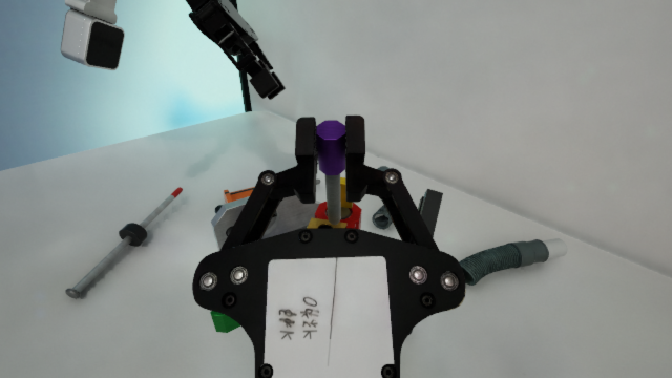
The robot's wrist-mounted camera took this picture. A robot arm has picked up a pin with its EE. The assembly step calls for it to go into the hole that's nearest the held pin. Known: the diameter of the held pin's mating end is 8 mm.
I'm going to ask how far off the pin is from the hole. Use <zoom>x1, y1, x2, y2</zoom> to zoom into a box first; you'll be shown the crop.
<zoom>270, 160, 380, 270</zoom>
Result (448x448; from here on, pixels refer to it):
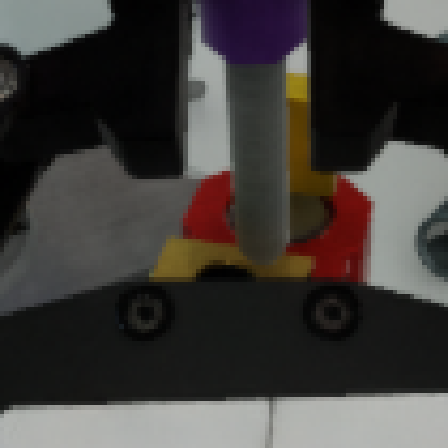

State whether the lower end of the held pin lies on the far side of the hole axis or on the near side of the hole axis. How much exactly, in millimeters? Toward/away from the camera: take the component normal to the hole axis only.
2.3 mm to the far side

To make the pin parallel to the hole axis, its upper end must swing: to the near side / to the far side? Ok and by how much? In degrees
20 deg to the far side

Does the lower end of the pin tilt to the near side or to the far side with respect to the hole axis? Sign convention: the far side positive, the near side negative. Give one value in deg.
20
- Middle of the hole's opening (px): [226, 281]
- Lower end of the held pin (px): [262, 252]
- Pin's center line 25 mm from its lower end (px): [259, 157]
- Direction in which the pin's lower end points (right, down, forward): [0.02, 0.62, 0.79]
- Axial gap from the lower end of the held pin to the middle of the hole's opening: 3.7 mm
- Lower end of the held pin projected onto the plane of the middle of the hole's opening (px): [262, 271]
